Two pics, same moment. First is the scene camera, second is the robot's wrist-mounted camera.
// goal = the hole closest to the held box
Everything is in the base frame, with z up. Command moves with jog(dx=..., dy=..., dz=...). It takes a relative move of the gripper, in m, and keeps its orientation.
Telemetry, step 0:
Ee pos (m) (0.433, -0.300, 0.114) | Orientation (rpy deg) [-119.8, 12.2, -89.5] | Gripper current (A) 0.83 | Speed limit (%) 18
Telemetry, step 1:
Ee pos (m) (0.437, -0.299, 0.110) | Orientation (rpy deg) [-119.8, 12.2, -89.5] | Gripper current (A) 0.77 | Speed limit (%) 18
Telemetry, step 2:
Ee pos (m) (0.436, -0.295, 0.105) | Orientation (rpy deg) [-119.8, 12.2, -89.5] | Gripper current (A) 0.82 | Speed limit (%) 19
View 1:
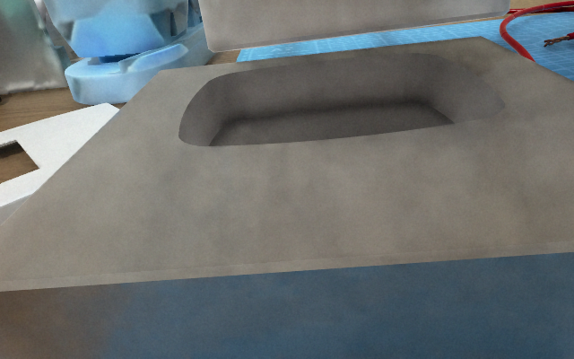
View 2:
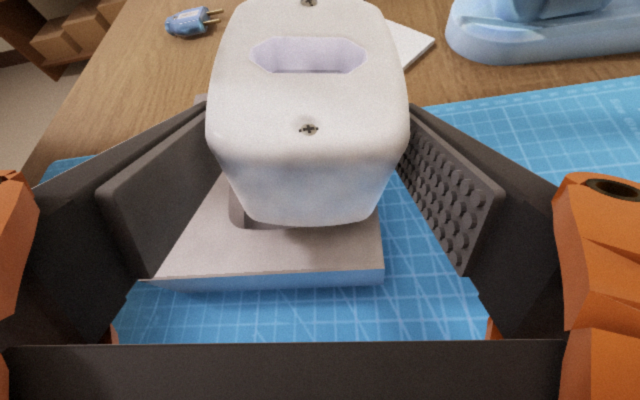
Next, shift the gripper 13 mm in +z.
jog(dx=0.000, dy=0.000, dz=0.013)

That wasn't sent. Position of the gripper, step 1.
(0.437, -0.299, 0.110)

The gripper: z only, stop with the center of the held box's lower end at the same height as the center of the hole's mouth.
jog(dx=0.000, dy=0.000, dz=-0.011)
